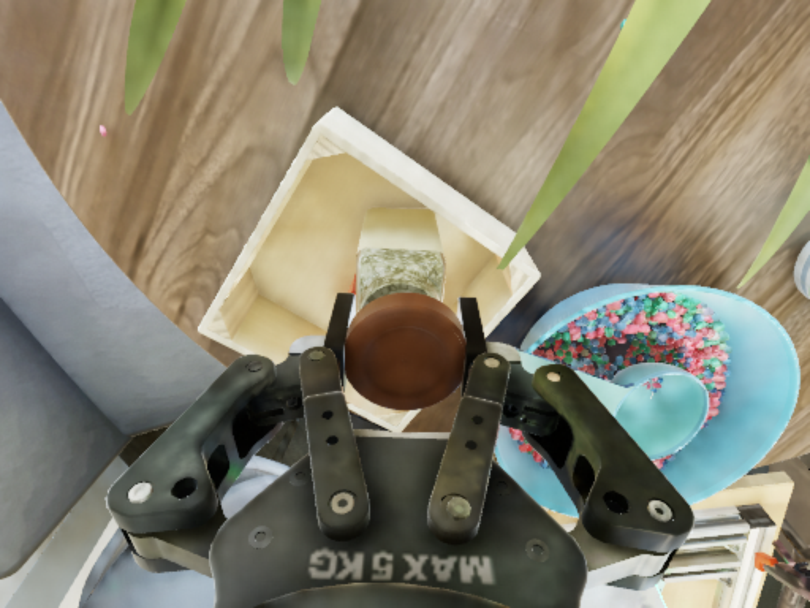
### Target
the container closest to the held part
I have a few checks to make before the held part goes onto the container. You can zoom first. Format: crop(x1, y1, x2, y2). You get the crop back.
crop(320, 180, 510, 370)
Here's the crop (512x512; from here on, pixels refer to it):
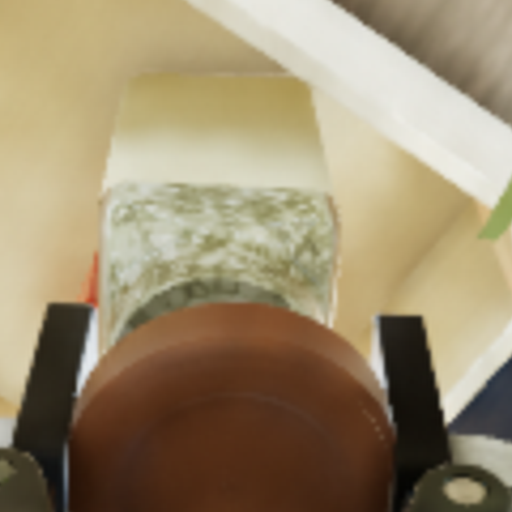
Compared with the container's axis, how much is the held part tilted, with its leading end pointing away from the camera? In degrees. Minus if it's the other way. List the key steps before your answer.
Leading end at (231, 443)
10 mm back along its center line: (231, 485)
If it were straight, that would be at (231, 484)
The difference has a component of 0.6 px farther from the camera
At about 6.31 px/mm, that's 0.6 / 6.31 = 0.1 mm
Its back end leans asin(0.1 / 10) = 1° that way, so its leading end points closer to the camera
Final answer: -1
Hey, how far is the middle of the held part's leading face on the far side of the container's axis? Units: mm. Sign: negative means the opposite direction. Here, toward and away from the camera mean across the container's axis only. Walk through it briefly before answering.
Leading end at (231, 443), container at (216, 378)
Gap along the axis ≈ 27.8 mm
Pushed straight on, it lands at (230, 347)
Its miss has a component of 31.5 px closer to the camera
Scale that way ≈ 5.53 px/mm
Offset = 31.5 / 5.53 = 5.7 mm
Final answer: -5.7
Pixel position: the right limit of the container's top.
(333, 379)
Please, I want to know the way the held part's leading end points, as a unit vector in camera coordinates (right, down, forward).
[0.00, -0.48, 0.88]
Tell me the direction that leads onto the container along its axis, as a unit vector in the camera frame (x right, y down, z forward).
[0.00, -0.47, 0.88]
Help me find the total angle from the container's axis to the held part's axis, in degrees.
1
